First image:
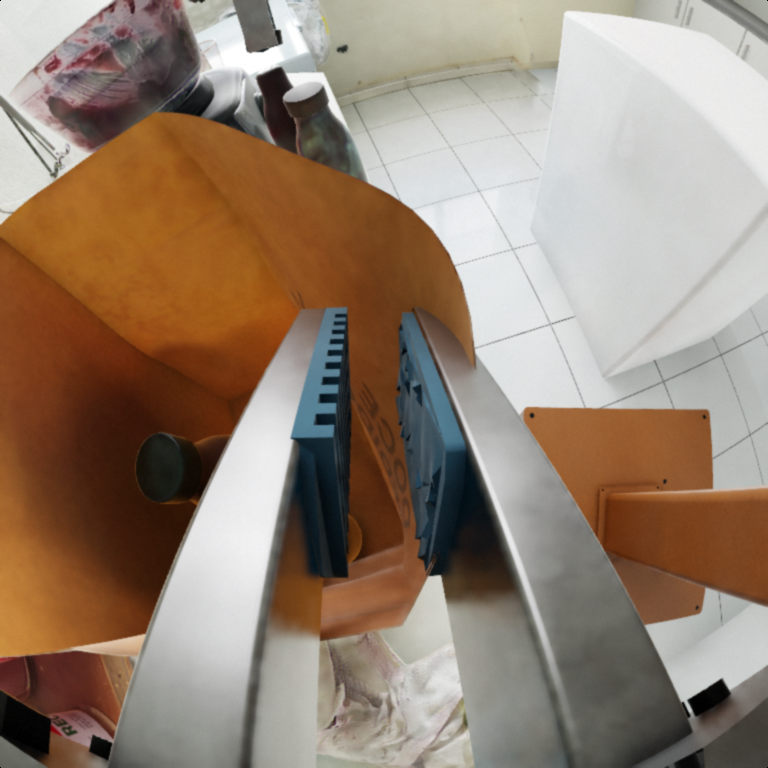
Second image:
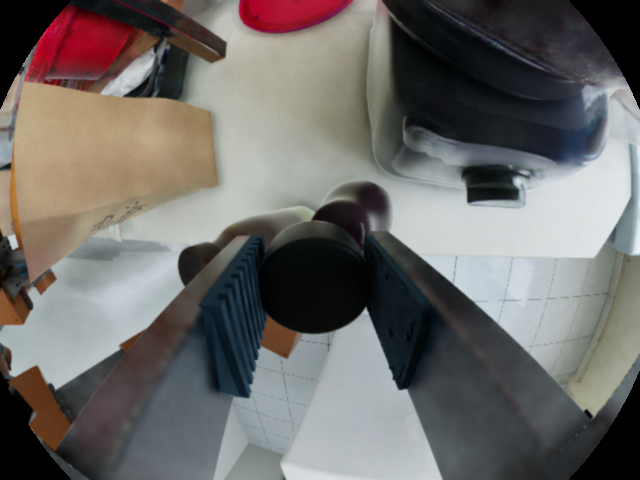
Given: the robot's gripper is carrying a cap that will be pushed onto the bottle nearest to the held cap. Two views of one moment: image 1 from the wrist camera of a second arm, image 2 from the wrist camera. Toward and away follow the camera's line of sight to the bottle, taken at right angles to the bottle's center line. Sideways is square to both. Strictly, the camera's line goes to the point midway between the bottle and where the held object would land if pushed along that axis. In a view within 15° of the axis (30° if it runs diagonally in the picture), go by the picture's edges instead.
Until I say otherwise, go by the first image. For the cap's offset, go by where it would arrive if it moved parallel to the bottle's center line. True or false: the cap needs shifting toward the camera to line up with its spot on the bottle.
False
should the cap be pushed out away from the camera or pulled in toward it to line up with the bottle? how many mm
pushed out away from the camera, 3 mm
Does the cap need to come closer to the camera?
No.
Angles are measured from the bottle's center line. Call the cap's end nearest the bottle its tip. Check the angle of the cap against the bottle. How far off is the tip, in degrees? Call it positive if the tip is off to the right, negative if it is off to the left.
-12.6°
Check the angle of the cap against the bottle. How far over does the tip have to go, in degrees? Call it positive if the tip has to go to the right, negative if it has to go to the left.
+12.6°
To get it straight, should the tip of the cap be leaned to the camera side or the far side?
Lean it 17.8° to the far side.
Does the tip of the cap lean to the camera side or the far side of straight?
It leans to the camera side, by 17.8°.
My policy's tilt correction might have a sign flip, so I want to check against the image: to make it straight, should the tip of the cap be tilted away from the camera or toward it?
The tip should be tilted away from the camera.
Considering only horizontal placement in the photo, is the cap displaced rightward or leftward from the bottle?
It's displaced rightward.
